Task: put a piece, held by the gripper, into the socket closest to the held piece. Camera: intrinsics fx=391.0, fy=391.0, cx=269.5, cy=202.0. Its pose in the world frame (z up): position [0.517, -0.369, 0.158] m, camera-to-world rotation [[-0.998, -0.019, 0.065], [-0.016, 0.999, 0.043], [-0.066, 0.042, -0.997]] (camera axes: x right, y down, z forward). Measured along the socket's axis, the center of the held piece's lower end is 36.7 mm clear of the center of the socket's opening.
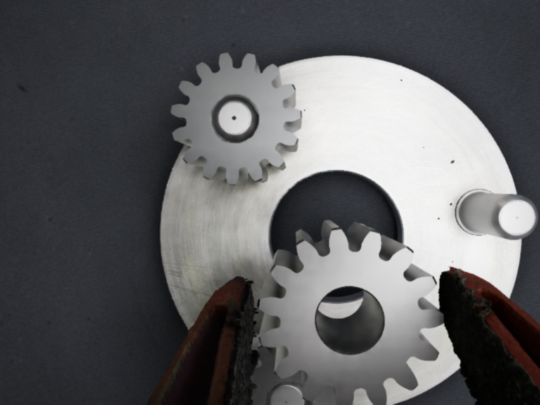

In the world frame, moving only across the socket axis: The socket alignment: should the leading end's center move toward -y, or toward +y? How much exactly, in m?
-y, 0.011 m

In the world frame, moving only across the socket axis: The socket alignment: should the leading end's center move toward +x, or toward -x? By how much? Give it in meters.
-x, 0.003 m

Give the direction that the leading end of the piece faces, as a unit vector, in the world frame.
[0.01, 0.02, -1.00]
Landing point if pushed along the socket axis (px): [327, 266]
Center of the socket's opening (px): [335, 237]

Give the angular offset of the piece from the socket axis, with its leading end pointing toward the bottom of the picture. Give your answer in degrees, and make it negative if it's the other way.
1

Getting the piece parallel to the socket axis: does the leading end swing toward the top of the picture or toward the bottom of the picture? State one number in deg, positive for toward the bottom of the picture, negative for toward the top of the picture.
-1

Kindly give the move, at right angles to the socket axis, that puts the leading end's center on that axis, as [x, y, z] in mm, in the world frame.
[-2.9, -11.4, 0.0]
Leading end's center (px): [337, 292]
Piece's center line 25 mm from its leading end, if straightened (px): [348, 322]

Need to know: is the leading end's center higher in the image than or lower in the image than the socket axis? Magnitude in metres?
Lower, 0.011 m

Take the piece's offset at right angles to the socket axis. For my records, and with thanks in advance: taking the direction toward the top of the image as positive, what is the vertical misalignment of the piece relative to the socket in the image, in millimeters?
-11 mm
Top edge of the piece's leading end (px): [337, 219]
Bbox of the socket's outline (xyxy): [270, 171, 402, 302]

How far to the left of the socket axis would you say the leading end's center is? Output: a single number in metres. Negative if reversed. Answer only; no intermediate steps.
0.003

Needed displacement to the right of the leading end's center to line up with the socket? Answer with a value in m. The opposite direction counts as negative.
0.003
